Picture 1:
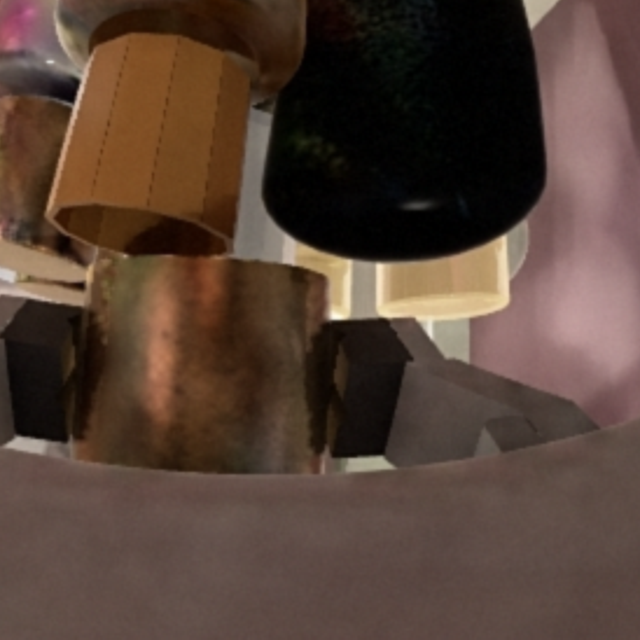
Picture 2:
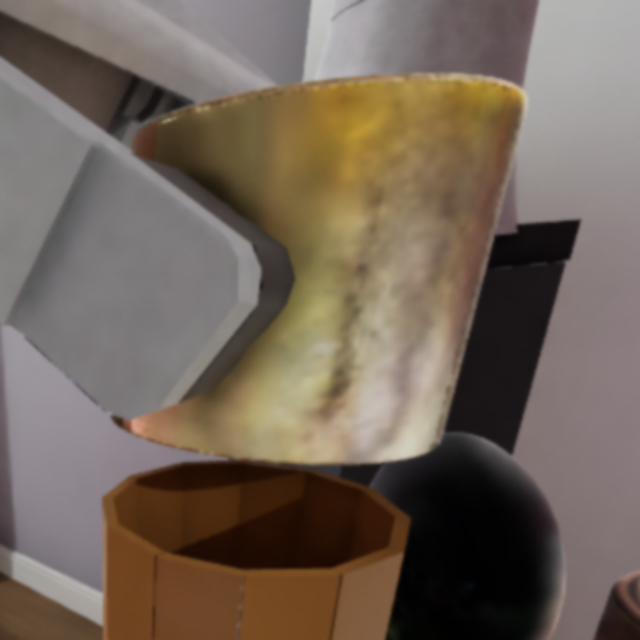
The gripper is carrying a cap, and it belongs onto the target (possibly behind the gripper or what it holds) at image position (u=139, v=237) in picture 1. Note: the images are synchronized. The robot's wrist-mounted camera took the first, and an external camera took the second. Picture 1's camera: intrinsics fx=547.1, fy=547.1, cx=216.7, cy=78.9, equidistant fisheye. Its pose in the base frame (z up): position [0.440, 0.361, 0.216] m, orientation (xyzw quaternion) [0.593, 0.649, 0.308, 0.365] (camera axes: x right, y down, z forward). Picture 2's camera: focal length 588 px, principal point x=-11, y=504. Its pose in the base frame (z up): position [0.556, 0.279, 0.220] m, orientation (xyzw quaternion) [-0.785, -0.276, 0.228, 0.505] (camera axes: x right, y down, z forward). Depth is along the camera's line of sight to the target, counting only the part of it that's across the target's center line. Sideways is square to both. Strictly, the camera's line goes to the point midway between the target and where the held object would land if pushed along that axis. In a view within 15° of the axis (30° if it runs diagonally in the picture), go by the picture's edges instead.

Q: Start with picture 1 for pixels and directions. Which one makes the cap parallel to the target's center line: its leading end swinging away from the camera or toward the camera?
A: Away
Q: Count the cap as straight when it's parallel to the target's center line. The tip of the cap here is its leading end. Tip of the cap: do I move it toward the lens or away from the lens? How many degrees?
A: Away from the lens, 1.7°
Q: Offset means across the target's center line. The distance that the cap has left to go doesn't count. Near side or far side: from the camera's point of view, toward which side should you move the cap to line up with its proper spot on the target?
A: Far side
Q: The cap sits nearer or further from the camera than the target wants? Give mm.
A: Nearer, 4.2 mm.
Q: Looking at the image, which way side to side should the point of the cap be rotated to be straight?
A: Right
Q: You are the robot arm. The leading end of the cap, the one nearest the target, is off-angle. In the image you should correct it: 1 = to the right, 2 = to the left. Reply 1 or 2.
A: 1
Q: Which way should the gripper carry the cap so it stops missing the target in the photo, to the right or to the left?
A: It should carry it to the left.
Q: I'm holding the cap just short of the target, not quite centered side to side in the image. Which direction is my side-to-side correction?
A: Leftward.
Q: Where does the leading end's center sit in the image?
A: x=209, y=281
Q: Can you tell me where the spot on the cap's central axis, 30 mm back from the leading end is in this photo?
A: x=198, y=459
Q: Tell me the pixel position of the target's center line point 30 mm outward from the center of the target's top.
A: x=113, y=405
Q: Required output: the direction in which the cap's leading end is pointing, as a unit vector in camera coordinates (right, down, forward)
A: [0.05, -0.86, 0.52]
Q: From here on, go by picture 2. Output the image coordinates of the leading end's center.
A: x=259, y=421
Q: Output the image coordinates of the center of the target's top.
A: x=243, y=505
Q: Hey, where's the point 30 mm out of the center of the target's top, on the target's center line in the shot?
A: x=268, y=236
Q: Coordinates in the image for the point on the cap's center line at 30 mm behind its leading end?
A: x=299, y=169
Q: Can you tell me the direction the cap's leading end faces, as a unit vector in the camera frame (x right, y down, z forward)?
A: [0.02, 0.93, 0.37]
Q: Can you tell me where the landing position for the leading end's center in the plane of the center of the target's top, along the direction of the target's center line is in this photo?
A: x=254, y=469
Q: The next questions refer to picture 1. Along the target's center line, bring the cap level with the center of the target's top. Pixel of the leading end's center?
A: x=214, y=241
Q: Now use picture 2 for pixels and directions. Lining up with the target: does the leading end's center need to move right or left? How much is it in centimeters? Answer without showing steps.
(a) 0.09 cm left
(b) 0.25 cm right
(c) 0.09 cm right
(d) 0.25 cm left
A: a
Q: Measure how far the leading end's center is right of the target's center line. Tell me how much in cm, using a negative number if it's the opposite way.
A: +0.09
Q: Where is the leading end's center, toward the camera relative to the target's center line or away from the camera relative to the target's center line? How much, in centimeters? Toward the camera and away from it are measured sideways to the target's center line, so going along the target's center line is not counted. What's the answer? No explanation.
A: Away, 1.34 cm
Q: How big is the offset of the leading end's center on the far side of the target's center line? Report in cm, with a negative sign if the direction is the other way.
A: +1.34
